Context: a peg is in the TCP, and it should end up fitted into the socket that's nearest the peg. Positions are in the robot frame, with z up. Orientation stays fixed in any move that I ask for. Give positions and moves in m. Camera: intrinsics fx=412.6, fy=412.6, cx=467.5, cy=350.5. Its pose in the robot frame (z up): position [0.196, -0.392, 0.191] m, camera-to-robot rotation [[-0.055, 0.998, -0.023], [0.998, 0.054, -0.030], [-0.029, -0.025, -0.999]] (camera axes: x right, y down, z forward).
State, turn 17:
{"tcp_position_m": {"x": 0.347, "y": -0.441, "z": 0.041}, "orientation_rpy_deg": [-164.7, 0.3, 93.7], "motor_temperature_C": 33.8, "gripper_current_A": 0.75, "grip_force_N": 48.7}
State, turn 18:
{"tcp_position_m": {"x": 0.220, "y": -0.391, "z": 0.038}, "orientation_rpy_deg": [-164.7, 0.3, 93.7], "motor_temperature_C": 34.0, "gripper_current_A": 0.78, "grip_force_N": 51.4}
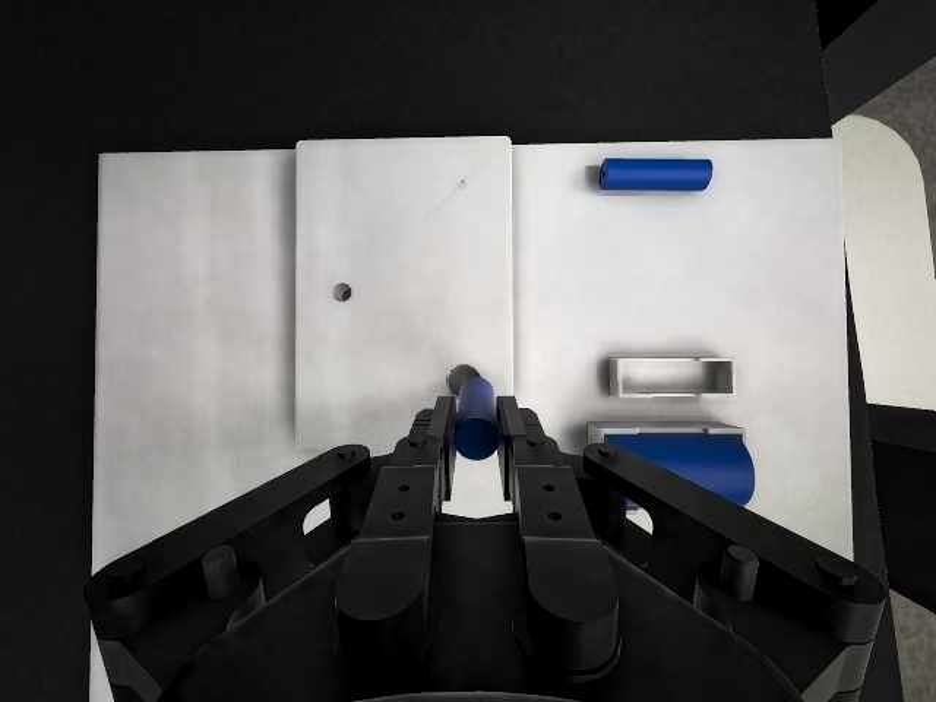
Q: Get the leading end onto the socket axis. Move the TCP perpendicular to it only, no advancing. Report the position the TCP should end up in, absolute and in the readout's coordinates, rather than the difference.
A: {"x": 0.215, "y": -0.398, "z": 0.038}
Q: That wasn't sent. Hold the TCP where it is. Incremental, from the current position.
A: {"x": 0.000, "y": 0.000, "z": 0.000}
